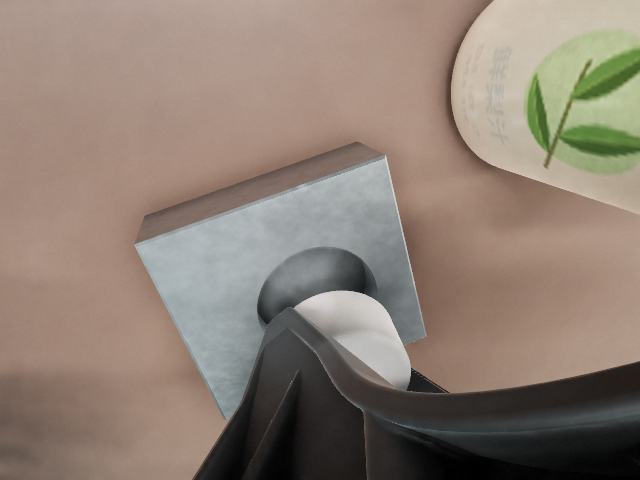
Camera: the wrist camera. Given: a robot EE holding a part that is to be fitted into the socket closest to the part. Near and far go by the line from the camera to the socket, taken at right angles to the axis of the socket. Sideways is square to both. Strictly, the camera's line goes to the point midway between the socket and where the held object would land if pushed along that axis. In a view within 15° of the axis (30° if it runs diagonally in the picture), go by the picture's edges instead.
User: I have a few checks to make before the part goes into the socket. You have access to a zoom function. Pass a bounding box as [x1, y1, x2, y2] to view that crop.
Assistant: [200, 180, 440, 420]
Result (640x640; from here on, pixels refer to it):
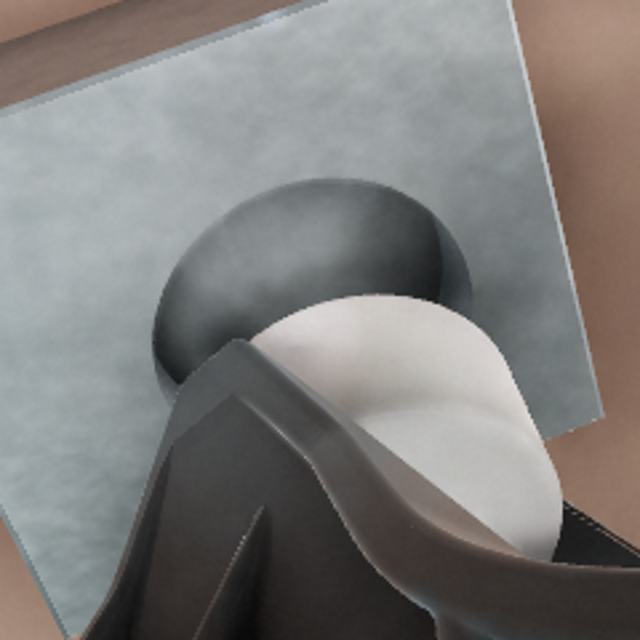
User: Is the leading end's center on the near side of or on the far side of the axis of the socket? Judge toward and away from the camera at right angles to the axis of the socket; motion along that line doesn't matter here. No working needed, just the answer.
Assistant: Far side
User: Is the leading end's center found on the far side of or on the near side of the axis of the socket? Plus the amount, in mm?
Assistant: 9.4 mm to the far side
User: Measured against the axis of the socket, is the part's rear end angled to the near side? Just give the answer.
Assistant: No
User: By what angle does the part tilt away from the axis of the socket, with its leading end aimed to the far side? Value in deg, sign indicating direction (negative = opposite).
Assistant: -4
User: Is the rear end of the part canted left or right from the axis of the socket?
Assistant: Left
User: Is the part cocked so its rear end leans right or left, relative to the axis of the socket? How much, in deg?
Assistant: 7° left
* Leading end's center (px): (357, 427)
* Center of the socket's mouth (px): (317, 331)
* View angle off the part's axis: 42°
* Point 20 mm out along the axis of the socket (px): (362, 418)
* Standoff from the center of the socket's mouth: 8.6 mm
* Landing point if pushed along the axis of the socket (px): (339, 390)
